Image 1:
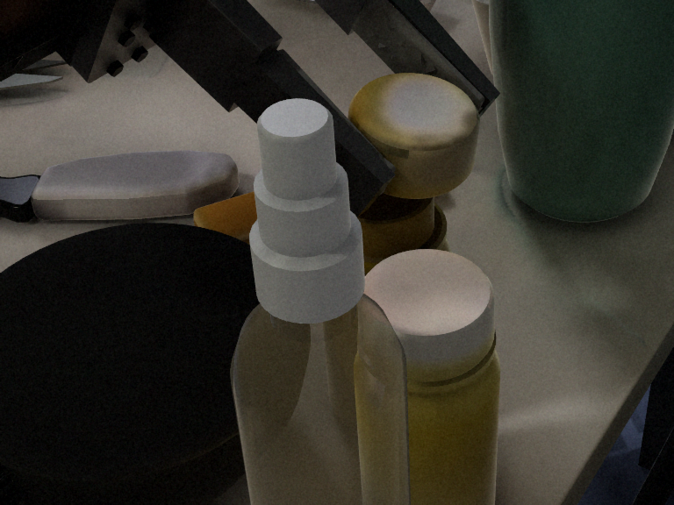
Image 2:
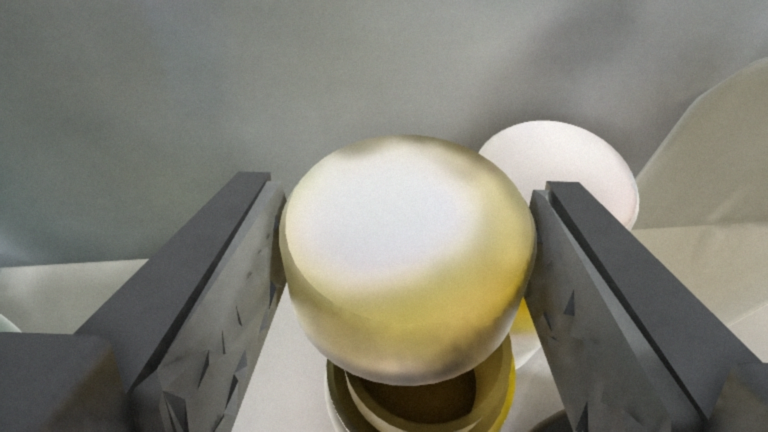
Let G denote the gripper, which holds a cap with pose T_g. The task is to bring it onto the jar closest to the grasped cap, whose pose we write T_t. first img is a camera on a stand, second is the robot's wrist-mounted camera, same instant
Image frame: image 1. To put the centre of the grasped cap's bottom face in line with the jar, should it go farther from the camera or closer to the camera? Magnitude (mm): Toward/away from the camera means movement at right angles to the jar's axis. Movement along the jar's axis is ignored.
Farther, 0.3 mm

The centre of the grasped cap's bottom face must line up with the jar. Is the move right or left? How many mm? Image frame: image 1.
Left, 7.0 mm

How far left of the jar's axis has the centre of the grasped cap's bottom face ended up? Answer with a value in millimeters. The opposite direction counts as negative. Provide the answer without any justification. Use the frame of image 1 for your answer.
-7.0

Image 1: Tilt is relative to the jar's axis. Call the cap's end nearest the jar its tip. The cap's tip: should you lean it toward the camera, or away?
toward
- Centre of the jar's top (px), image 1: [381, 191]
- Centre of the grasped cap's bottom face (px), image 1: [408, 156]
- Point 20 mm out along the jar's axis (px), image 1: [378, 124]
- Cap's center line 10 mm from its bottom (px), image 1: [413, 124]
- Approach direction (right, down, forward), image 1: [0.06, 0.76, 0.65]
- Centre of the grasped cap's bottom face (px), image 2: [403, 279]
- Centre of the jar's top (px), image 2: [426, 342]
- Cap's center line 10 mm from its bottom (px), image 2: [406, 236]
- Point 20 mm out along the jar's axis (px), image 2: [441, 291]
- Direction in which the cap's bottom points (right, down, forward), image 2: [-0.01, 0.64, 0.76]
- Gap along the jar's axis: 10.5 mm
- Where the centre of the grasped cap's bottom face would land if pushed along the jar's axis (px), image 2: [400, 307]
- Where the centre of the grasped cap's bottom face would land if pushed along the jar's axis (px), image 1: [409, 190]

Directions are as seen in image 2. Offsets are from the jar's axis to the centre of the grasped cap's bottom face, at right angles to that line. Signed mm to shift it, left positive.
-5.1 mm

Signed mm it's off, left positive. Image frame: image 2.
5.1 mm

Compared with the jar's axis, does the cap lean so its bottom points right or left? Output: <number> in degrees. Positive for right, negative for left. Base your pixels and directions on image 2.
2

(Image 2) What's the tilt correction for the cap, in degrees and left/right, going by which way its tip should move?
2° left
